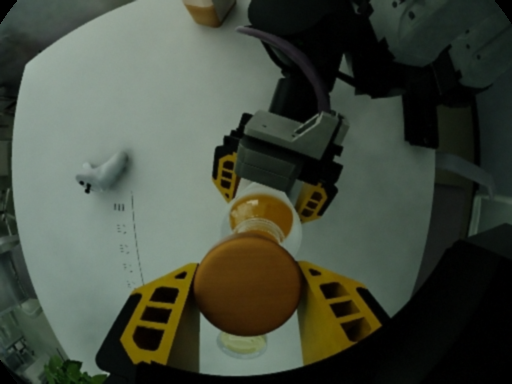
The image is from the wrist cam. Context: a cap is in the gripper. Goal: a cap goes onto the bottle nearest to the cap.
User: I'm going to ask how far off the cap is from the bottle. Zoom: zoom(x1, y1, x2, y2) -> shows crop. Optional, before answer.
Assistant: zoom(140, 170, 310, 340)
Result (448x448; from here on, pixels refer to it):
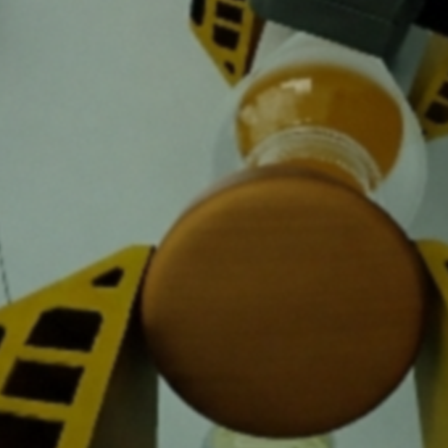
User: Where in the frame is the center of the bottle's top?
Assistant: (305, 222)
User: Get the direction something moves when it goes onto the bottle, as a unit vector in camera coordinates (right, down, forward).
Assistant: [0.06, -0.12, 0.99]
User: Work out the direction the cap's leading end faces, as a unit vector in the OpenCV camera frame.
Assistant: [-0.10, 0.10, 0.99]
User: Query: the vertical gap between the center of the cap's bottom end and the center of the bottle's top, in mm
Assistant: 11 mm
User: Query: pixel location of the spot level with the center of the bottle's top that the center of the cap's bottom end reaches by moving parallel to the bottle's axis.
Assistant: (284, 255)
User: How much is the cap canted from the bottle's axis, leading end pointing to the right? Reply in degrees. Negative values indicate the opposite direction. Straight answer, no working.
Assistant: -7
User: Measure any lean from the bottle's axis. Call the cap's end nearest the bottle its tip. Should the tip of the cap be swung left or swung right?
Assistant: It should be swung right.
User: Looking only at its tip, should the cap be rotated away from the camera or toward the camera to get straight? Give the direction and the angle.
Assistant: Toward the camera, 14°
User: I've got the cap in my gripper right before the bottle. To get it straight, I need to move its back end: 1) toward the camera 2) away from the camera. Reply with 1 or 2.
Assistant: 2
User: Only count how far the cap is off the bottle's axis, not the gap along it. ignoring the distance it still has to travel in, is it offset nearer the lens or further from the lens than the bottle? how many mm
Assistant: further from the lens, 9 mm
